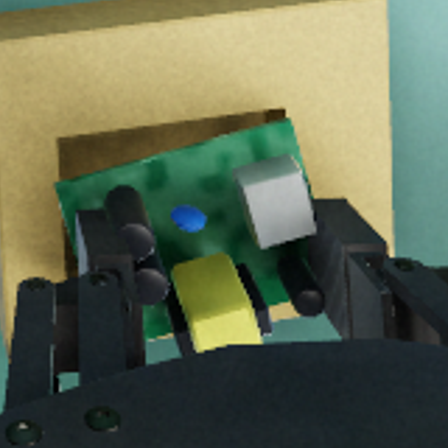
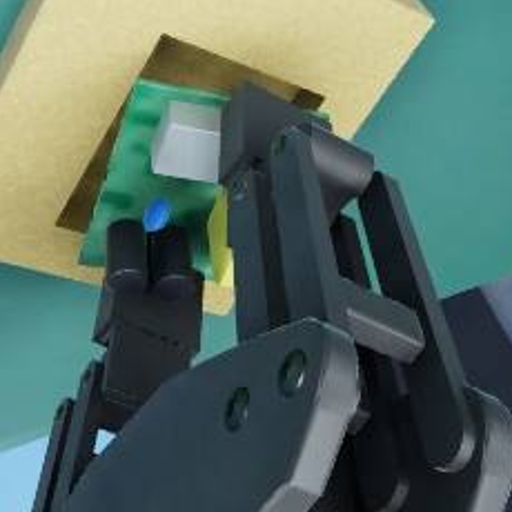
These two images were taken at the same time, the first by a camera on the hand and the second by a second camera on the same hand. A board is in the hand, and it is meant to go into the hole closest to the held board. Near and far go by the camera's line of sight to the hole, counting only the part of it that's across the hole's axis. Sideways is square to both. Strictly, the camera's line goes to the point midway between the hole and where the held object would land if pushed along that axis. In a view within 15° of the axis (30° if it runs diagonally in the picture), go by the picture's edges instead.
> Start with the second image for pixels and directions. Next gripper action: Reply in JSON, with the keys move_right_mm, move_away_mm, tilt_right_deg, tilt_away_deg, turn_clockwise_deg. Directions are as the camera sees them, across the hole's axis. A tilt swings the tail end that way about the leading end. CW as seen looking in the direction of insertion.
{"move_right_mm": -0.3, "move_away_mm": 0.3, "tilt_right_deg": 6, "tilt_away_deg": -5, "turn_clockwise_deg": 12}
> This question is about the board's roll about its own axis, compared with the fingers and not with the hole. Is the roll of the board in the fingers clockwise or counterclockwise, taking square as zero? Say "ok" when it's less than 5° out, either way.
counterclockwise
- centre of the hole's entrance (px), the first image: (176, 206)
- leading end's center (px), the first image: (195, 233)
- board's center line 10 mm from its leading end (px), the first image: (208, 265)
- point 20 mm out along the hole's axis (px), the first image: (213, 267)
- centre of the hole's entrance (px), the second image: (188, 161)
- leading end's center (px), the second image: (197, 190)
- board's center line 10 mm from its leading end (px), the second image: (201, 229)
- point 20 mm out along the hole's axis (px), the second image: (205, 229)
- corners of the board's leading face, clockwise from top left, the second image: (136, 76), (329, 113), (246, 281), (77, 260)
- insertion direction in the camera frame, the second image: [-0.20, -0.54, 0.82]
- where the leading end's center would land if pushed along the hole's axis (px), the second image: (189, 160)
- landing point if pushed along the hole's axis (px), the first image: (178, 206)
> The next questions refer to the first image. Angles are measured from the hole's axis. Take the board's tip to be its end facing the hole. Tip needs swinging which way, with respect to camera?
Toward the camera.
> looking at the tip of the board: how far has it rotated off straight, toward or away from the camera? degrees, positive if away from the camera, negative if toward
+5°
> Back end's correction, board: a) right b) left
a
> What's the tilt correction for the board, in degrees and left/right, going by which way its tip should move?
6° left
